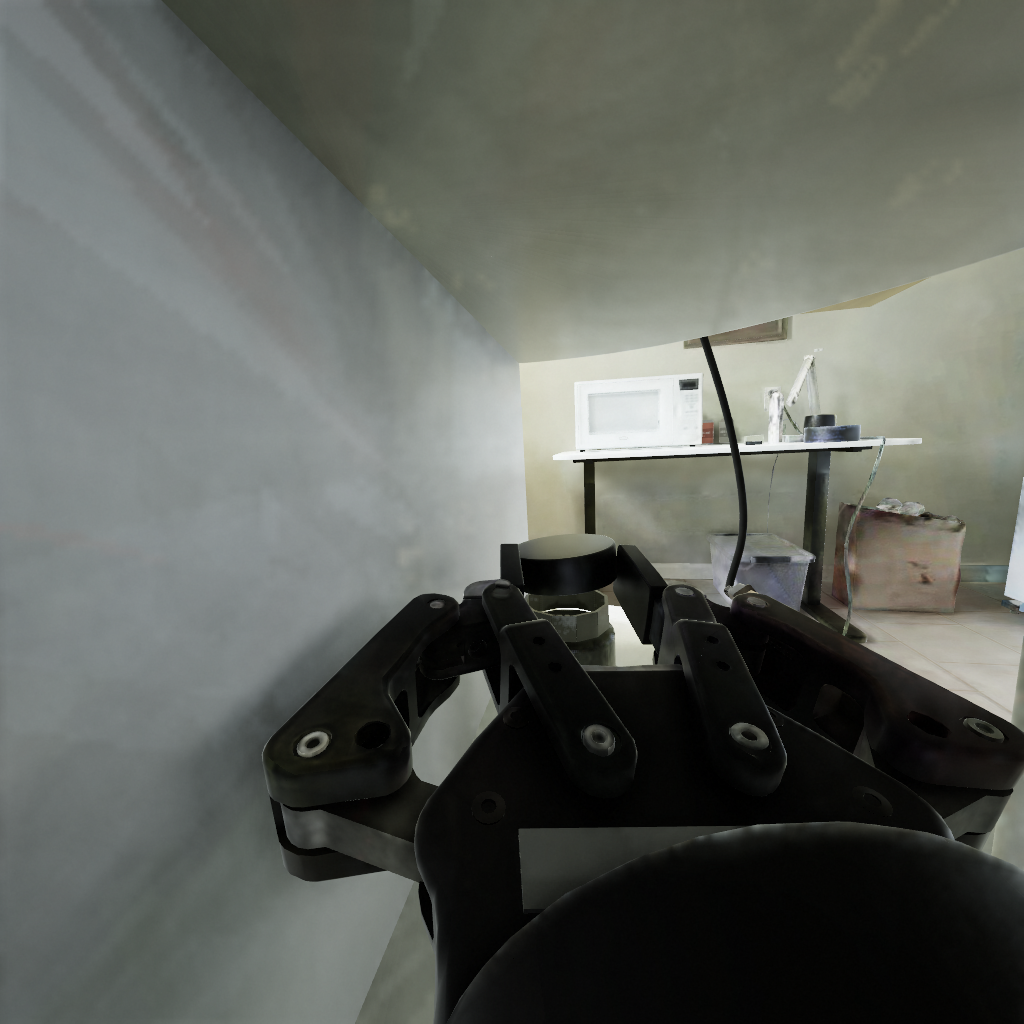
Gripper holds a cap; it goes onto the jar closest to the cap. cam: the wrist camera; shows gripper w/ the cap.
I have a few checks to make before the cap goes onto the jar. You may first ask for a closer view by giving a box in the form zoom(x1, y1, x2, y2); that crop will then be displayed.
zoom(460, 510, 650, 700)
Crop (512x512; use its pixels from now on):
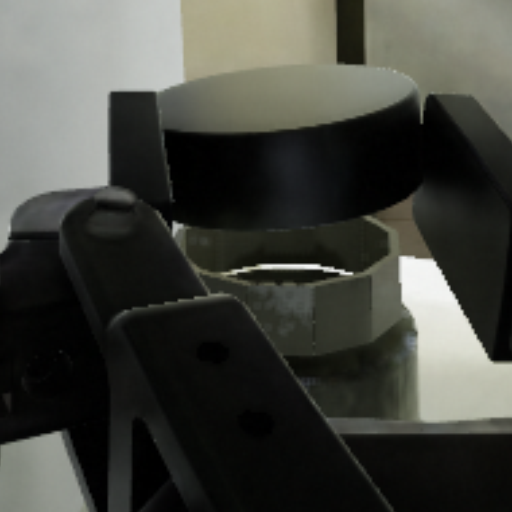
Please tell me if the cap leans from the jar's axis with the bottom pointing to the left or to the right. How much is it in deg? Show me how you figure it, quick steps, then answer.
Bottom at [281, 183]
10 mm back along its center line: [274, 122]
If it were straight, that would be at [279, 121]
The difference has a component of 4.9 px to the left
At about 6.46 px/mm, that's 4.9 / 6.46 = 0.8 mm
Its rear end leans asin(0.8 / 10) = 5° that way, so its bottom points to the right
So: 5° right
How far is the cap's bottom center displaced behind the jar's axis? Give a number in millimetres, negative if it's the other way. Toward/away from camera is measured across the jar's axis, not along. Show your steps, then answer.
Bottom at [281, 183], jar at [284, 240]
Gap along the axis ≈ 13.2 mm
Pushed straight on, it lands at [284, 263]
Its miss has a component of 22.8 px toward the viewer
Scale that way ≈ 2.3 px/mm
Offset = 22.8 / 2.3 = 9.9 mm
So: -9.9
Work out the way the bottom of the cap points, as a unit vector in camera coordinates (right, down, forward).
[0.13, 0.98, 0.14]
